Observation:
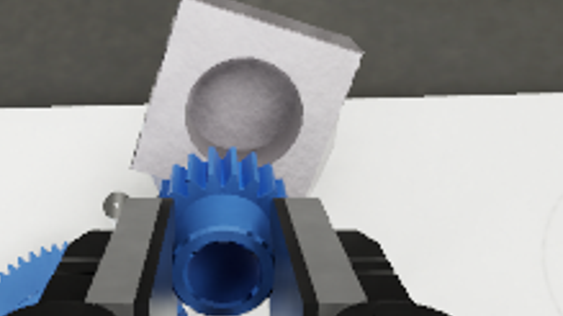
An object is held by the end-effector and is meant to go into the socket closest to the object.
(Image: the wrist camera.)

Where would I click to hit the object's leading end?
(222, 207)

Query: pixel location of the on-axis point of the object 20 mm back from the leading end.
(223, 273)

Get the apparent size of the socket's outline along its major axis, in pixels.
119 px

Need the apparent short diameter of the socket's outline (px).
112 px

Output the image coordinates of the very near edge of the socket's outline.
(238, 57)

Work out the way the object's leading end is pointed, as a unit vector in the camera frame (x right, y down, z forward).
[0.01, -0.42, 0.91]

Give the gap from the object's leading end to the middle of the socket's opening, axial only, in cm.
2.81 cm

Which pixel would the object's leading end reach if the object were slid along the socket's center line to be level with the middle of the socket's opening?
(219, 151)

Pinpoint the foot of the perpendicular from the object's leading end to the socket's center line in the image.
(251, 165)

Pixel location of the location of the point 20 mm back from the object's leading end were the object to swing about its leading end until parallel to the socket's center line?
(224, 264)

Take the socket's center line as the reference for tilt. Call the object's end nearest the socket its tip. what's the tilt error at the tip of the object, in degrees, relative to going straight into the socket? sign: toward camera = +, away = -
+4°

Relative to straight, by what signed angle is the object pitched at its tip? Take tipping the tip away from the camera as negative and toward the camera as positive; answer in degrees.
+4°

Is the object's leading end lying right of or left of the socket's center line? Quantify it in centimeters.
Left, 0.54 cm

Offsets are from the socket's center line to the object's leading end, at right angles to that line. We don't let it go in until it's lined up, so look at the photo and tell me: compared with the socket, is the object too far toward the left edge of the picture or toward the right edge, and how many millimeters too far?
Toward the left edge, 5.4 mm

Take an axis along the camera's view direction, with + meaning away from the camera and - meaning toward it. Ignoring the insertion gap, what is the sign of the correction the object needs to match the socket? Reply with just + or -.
-

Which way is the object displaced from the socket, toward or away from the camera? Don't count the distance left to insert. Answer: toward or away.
away
